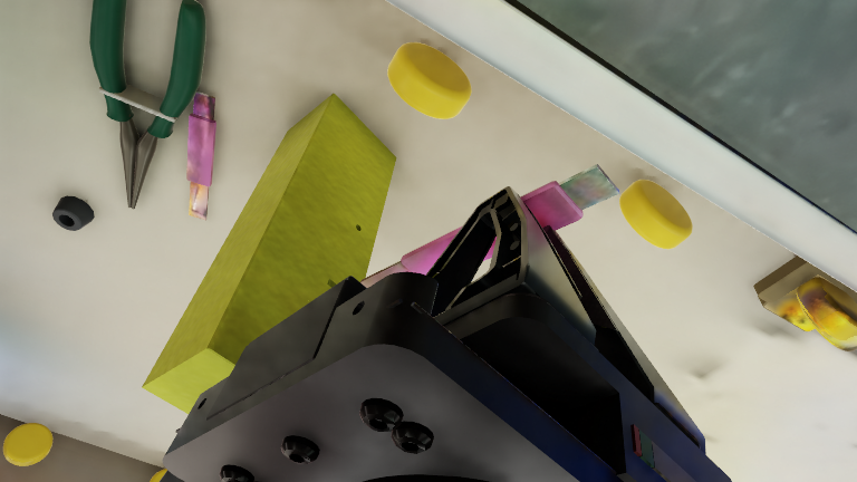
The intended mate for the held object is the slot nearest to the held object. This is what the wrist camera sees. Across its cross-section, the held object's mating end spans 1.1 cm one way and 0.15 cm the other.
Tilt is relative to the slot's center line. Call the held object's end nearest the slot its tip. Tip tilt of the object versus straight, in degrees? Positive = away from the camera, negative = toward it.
+12°
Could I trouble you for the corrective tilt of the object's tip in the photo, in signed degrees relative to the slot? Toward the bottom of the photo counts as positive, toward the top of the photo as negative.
+2°
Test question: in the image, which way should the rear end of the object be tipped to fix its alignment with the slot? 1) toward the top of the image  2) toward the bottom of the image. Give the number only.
1
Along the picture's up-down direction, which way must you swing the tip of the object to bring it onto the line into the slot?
Downward
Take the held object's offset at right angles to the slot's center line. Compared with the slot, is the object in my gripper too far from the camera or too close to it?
It's too far from the camera.
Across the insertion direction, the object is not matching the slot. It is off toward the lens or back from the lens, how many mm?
Back from the lens, 2.3 mm.
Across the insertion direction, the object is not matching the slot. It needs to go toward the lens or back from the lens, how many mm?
Toward the lens, 2.3 mm.
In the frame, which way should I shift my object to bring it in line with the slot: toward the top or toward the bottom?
top
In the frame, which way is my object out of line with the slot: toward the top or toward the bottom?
bottom
